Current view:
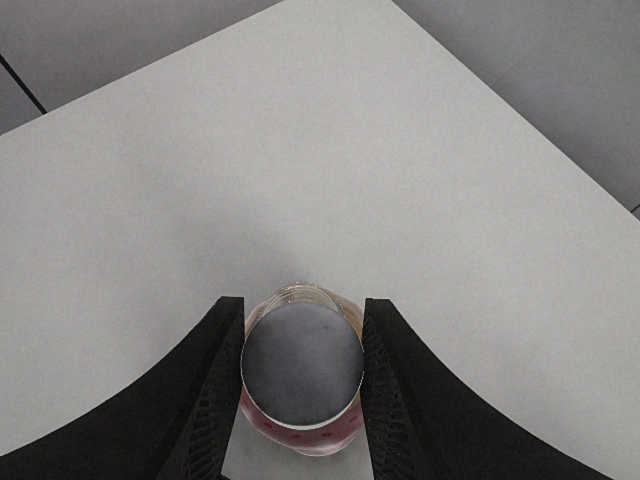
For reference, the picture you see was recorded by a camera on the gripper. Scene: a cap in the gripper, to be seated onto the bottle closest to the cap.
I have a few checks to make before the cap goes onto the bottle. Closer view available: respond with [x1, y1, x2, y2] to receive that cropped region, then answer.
[160, 160, 480, 480]
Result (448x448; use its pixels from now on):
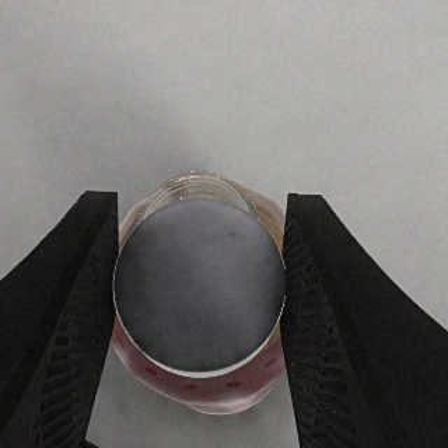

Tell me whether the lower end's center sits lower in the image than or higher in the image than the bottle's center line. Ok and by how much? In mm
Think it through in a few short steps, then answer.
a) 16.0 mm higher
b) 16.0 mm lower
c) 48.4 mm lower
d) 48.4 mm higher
Lower end at [201, 292], bottle at [196, 223]
Gap along the axis ≈ 9.4 mm
Pushed straight on, it lands at [203, 301]
Its miss has a component of 77.1 px toward the bottom of the picture
Scale that way ≈ 4.81 px/mm
Offset = 77.1 / 4.81 = 16.0 mm
So: b

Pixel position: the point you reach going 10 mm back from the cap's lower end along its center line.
[200, 281]

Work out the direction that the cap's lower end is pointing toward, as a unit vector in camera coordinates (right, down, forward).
[-0.01, 0.44, 0.90]
